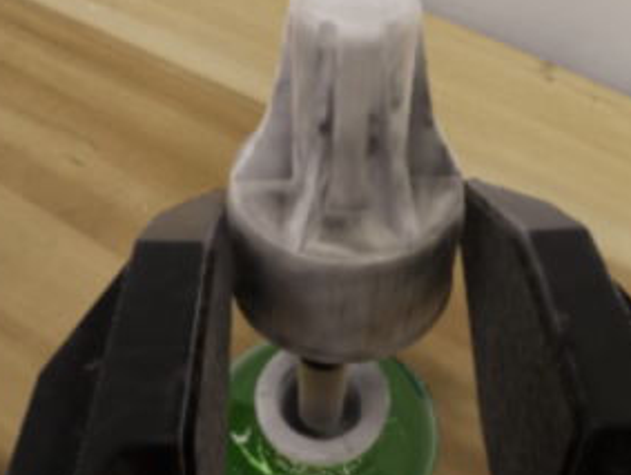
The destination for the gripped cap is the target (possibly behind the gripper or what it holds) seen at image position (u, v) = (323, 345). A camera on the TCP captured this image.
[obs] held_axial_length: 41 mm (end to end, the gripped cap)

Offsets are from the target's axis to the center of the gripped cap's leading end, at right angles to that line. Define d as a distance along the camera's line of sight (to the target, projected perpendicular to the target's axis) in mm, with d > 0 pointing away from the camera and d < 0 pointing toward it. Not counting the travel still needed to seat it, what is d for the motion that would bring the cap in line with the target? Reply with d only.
-7.7
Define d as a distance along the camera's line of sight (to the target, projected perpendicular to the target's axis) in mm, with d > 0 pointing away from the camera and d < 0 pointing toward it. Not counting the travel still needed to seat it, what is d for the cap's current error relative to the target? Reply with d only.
7.7
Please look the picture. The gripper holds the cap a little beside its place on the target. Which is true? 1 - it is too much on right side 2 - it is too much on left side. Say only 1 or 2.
1
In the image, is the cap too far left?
No
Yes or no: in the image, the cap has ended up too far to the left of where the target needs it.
No
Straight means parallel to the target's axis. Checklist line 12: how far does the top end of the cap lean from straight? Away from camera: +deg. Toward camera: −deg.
14°
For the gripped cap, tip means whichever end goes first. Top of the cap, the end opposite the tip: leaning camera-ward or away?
Away
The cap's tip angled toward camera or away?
toward
